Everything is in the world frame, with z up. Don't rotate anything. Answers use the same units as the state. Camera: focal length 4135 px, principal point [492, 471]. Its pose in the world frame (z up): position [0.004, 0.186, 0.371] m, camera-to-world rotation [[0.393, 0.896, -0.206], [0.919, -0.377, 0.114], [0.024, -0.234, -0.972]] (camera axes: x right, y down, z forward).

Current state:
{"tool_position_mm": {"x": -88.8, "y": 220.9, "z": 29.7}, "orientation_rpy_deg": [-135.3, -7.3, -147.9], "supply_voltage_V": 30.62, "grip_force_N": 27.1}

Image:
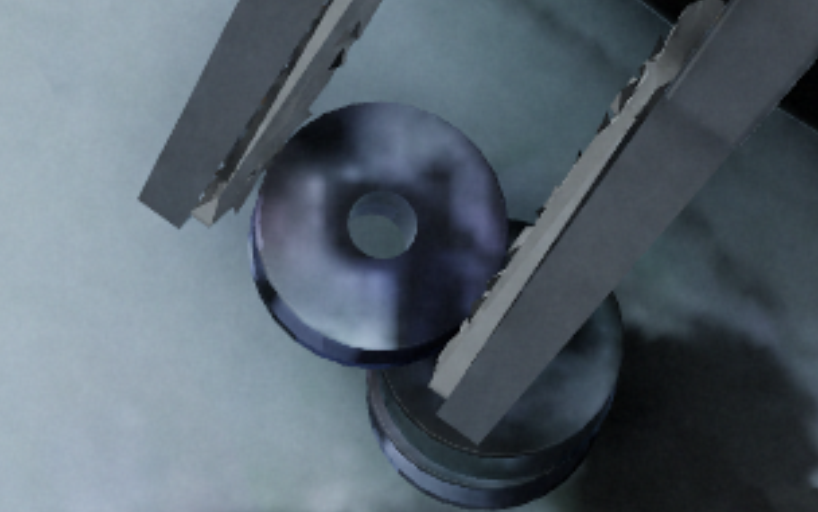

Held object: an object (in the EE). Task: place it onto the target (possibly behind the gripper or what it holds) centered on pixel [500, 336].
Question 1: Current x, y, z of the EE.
{"x": -88.8, "y": 220.9, "z": 29.7}

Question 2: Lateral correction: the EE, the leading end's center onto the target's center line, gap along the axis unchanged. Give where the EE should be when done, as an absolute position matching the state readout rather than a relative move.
{"x": -77.5, "y": 228.4, "z": 29.7}
